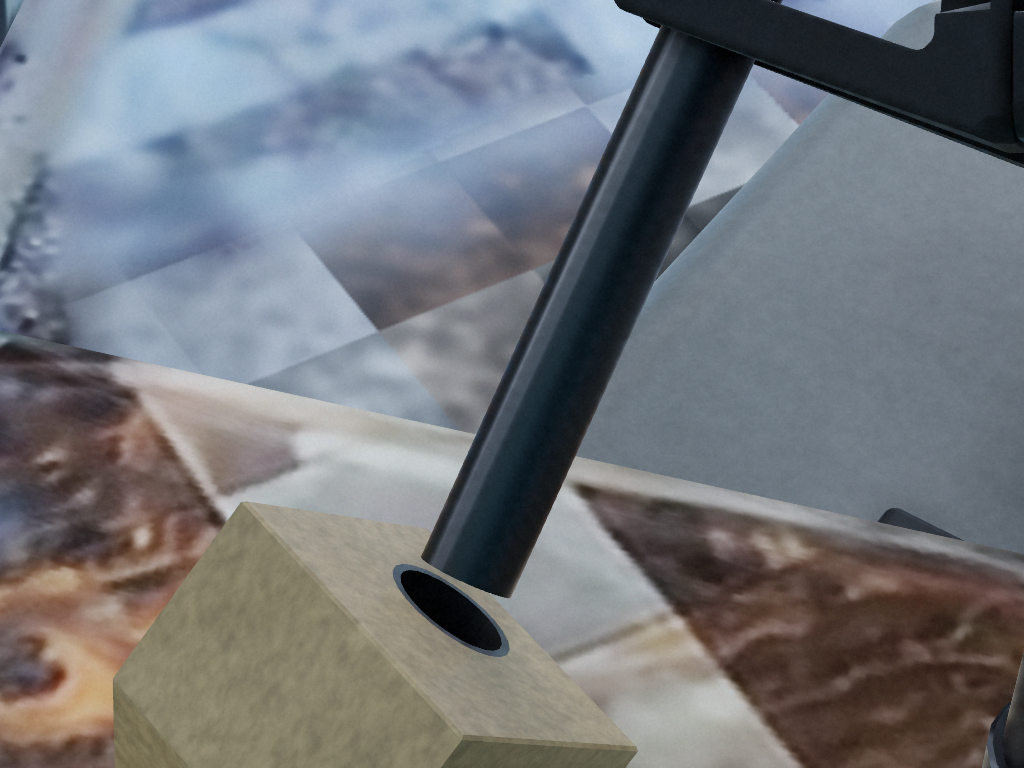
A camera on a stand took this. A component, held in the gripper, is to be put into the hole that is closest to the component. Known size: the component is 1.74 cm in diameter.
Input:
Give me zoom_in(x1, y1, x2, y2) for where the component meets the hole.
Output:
zoom_in(150, 218, 700, 768)
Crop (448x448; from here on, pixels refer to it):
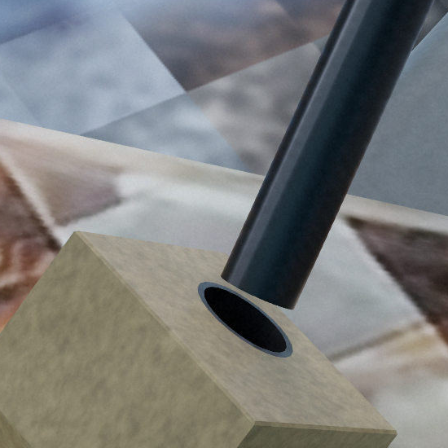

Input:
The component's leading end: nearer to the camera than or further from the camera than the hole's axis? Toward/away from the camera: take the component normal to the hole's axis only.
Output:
further

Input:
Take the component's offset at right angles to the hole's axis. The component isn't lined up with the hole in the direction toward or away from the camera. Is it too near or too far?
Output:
Too far

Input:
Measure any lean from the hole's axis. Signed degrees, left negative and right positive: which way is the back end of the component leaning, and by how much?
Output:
-12.5°

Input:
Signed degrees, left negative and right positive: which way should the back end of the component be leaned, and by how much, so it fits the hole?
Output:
+12.5°

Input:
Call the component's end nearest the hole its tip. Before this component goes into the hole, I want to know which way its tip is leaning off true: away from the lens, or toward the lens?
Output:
Toward the lens

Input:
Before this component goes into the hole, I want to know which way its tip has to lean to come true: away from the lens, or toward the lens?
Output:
Away from the lens
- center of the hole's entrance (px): (245, 319)
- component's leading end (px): (257, 292)
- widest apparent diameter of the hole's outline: 101 px
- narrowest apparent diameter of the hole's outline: 31 px
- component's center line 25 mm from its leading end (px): (304, 187)
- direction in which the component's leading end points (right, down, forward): [-0.41, 0.91, 0.07]
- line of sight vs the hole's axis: 71.8°
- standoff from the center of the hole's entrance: 5 mm
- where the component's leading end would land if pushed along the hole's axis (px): (243, 310)
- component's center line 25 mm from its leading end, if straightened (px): (324, 203)
